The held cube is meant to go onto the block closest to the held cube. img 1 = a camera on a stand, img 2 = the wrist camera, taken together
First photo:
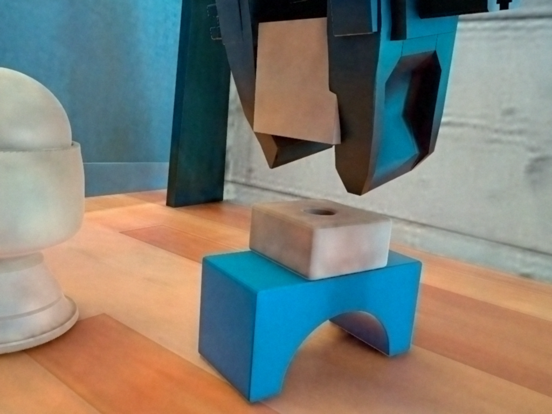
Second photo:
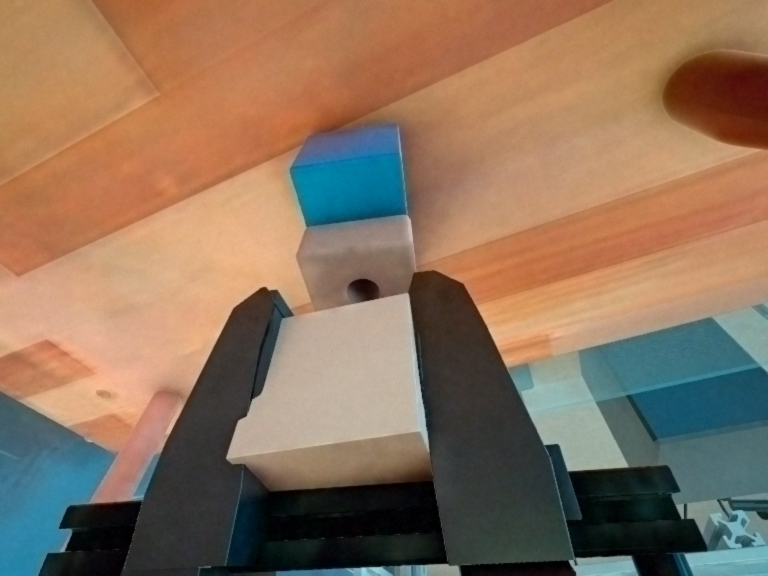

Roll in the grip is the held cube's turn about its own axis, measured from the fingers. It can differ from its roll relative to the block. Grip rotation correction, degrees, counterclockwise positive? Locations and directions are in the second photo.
-6°

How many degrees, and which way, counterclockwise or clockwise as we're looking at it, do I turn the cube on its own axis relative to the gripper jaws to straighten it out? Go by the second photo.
6 degrees clockwise

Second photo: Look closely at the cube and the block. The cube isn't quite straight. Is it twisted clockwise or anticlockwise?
anticlockwise

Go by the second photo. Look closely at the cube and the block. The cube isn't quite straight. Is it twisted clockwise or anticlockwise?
anticlockwise

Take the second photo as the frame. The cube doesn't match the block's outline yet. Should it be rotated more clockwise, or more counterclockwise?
It should be rotated more clockwise.
